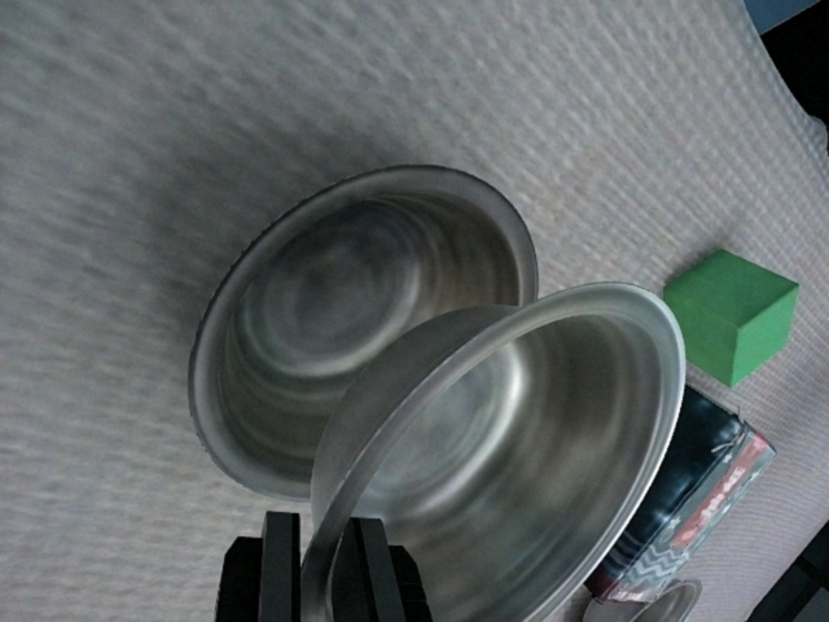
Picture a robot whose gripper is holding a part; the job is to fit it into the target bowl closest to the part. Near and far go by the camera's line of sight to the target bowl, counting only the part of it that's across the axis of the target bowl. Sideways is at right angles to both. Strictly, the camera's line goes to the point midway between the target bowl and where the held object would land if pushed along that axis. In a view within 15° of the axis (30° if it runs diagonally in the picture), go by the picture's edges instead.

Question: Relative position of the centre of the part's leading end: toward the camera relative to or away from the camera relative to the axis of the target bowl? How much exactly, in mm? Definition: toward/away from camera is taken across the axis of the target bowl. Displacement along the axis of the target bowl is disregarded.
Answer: Away, 5.8 mm
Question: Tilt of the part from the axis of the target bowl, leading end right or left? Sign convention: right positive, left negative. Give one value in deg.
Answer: -5
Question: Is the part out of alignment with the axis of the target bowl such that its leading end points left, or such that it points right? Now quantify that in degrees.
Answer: Left, 5°
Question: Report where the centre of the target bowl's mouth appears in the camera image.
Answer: x=387, y=352
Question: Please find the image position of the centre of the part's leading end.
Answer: x=425, y=420
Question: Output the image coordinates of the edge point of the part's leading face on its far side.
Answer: x=466, y=465
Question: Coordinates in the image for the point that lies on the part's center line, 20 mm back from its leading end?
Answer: x=464, y=457
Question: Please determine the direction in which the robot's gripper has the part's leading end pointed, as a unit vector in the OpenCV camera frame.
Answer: [-0.56, -0.42, 0.71]
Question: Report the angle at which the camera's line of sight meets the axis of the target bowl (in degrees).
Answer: 45°
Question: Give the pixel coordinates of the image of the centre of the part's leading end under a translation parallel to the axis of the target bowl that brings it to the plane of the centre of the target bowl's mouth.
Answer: x=383, y=371
